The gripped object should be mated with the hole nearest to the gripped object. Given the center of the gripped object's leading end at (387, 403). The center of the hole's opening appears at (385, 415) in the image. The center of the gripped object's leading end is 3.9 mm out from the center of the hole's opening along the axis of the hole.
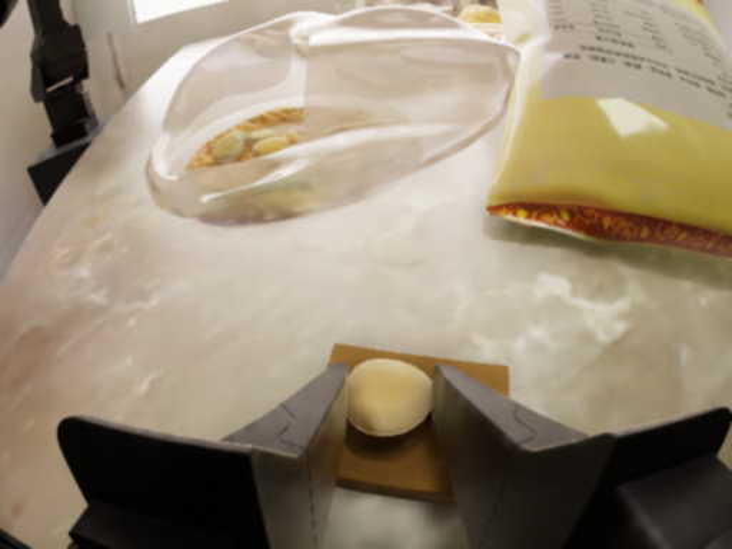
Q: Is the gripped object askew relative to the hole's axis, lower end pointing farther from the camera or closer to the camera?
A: closer
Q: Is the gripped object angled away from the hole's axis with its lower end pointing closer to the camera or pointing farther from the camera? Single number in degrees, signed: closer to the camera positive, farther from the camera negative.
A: 9.6
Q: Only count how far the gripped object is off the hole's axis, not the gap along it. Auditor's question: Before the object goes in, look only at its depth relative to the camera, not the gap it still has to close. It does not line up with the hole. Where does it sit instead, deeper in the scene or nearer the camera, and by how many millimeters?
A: Deeper in the scene, 2.5 mm
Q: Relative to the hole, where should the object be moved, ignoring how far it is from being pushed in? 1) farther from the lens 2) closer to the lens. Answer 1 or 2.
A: 2
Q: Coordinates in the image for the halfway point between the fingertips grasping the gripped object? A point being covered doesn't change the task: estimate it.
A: (383, 380)
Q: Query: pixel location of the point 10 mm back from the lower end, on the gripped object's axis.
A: (389, 383)
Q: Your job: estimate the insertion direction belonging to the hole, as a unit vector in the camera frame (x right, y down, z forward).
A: [0.02, 0.73, 0.69]
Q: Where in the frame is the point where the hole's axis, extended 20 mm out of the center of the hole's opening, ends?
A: (386, 385)
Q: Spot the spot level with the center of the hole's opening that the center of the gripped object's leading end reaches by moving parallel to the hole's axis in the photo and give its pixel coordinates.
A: (387, 409)
